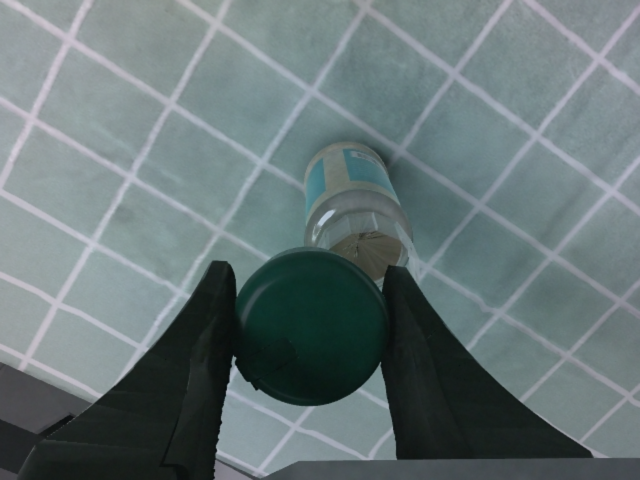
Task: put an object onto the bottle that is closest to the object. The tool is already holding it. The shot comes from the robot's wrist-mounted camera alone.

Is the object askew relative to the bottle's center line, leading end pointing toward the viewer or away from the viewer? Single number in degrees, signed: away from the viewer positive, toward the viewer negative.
14
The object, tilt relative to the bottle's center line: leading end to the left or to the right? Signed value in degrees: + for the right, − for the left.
-2
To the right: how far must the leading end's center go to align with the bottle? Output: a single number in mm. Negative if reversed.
17.6
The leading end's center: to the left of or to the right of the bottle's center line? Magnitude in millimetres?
left, 17.6 mm
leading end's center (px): [307, 307]
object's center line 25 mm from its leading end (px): [307, 337]
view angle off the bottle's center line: 27°
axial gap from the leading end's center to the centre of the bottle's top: 16.3 mm
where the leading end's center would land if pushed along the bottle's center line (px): [307, 279]
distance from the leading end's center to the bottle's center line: 17.6 mm
